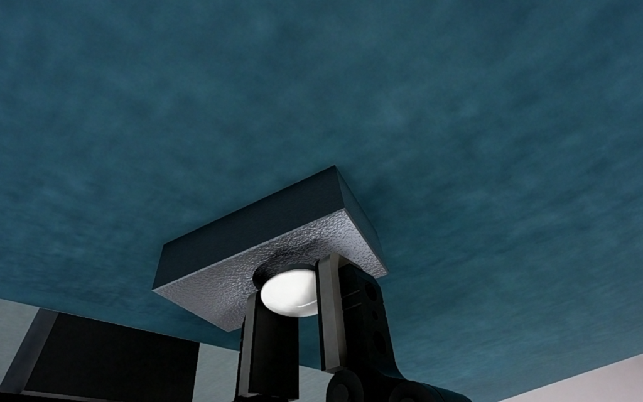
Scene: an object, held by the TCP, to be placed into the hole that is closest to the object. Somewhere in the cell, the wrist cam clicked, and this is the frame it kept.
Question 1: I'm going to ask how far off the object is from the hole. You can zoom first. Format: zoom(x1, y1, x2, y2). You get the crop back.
zoom(240, 170, 410, 340)
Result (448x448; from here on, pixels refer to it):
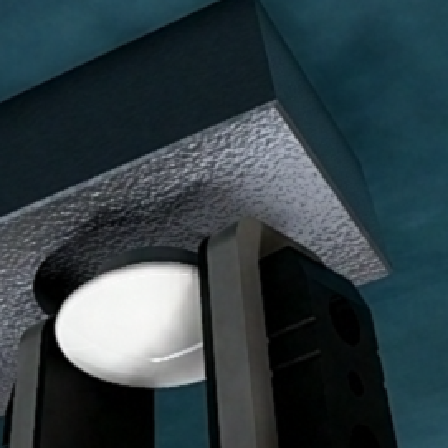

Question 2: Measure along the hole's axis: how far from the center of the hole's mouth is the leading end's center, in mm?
9.1 mm

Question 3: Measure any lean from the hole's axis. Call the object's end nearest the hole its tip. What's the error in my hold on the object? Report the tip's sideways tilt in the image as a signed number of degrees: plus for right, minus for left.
3°

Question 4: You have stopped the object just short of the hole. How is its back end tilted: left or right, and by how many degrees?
Left, 3°

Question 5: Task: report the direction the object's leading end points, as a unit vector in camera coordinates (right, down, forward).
[-0.06, -0.66, 0.75]

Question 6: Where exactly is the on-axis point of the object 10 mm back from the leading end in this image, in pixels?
(158, 347)

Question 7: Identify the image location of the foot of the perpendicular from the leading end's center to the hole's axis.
(139, 335)

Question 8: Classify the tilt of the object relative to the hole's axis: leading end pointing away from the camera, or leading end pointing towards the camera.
Away

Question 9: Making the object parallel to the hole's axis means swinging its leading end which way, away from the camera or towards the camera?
Towards

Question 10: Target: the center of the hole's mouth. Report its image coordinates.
(135, 284)

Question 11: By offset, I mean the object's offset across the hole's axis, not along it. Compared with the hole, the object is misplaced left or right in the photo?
Right

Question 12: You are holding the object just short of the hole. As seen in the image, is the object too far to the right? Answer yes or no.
Yes

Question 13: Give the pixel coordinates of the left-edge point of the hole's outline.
(33, 294)

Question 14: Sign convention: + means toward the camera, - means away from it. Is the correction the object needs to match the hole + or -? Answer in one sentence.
The correction is -.

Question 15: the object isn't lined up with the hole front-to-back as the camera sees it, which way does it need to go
back, away from the camera

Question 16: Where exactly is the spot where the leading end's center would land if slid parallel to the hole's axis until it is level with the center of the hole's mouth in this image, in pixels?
(153, 235)

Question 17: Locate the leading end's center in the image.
(158, 287)

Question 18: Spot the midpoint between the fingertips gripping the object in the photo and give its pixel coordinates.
(173, 334)

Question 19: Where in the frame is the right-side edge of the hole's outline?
(235, 275)

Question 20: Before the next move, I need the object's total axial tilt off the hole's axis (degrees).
5°
